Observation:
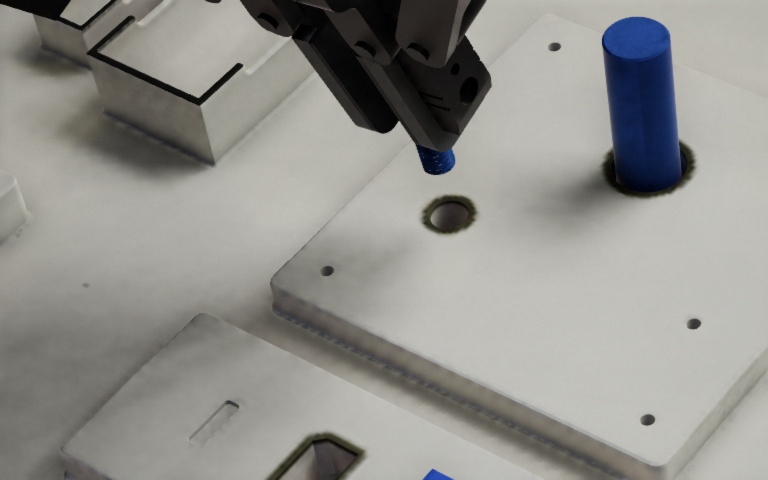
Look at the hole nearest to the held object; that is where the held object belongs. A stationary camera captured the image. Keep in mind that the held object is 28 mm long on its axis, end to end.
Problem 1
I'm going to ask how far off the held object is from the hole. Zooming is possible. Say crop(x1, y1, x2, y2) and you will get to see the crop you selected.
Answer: crop(360, 130, 490, 260)
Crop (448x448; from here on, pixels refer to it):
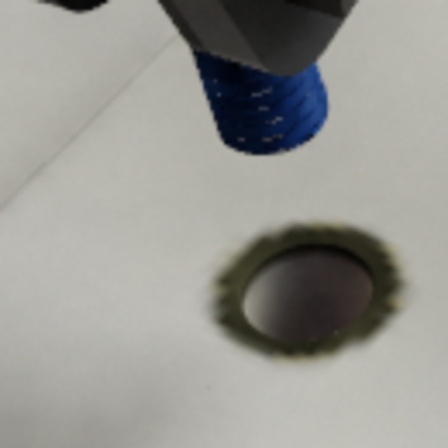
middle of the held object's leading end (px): (274, 120)
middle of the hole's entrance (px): (306, 291)
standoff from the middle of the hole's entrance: 17.7 mm
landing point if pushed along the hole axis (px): (306, 308)
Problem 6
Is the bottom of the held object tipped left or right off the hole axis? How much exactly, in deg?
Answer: right, 6°
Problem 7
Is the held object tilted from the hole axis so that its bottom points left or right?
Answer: right
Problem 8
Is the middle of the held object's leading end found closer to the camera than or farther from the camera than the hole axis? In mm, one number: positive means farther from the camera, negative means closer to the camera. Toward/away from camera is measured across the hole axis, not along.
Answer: -1.7
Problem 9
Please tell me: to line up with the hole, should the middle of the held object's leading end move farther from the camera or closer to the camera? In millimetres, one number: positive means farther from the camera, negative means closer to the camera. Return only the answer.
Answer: 1.7
